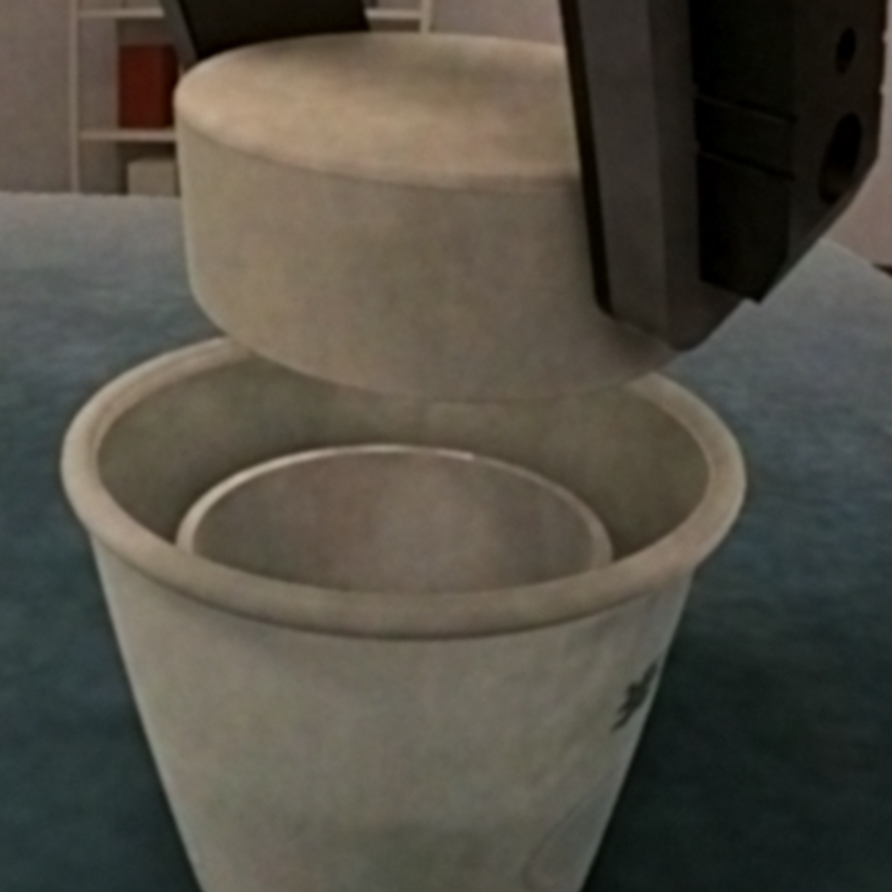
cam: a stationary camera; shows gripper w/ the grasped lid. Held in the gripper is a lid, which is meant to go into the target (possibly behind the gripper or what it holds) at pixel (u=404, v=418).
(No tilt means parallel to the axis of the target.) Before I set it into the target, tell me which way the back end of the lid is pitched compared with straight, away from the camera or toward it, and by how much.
Toward the camera by 10°
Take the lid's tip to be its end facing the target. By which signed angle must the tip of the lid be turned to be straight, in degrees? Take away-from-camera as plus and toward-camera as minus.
-10°
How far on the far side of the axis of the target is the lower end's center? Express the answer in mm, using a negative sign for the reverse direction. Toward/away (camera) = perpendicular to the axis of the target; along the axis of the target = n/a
-1
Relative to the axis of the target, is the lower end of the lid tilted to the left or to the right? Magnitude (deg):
Left, 1°
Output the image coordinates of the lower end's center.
(451,264)
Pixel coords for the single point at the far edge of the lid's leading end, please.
(451,180)
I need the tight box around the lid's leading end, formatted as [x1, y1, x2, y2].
[190, 179, 709, 406]
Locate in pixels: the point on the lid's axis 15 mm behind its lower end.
(462,122)
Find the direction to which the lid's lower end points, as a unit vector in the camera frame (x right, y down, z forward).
[-0.07, 0.91, 0.41]
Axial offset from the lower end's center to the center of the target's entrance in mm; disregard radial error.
18 mm
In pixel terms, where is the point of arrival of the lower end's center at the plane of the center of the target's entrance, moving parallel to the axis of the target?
(445,423)
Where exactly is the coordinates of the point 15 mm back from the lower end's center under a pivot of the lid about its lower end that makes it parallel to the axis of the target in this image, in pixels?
(458,117)
